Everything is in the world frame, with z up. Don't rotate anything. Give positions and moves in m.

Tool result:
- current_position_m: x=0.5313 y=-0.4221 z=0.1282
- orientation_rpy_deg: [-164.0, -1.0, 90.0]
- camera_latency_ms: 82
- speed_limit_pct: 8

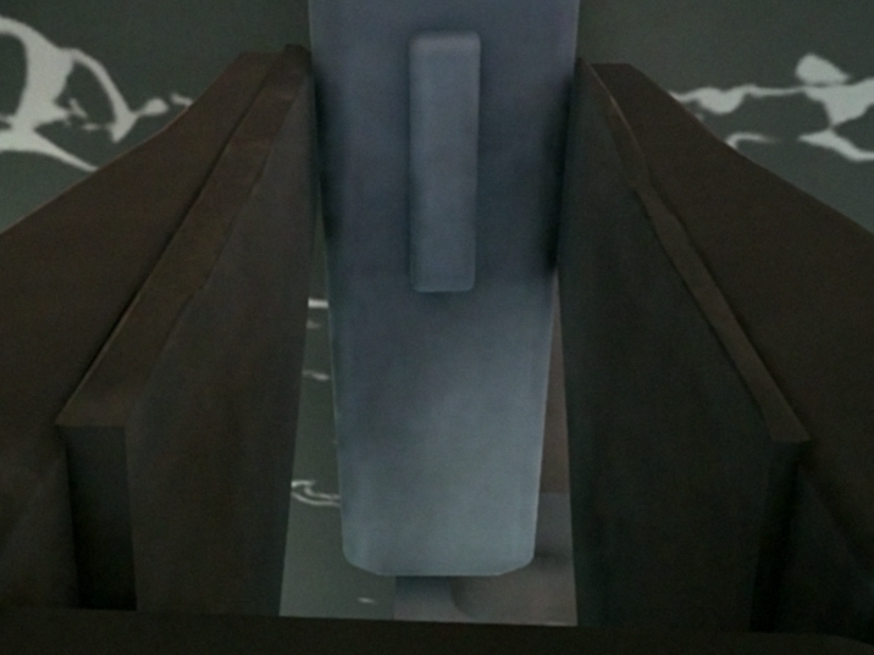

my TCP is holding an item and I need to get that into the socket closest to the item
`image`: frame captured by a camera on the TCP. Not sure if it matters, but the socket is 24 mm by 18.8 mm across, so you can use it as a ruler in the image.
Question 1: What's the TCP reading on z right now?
0.1282 m
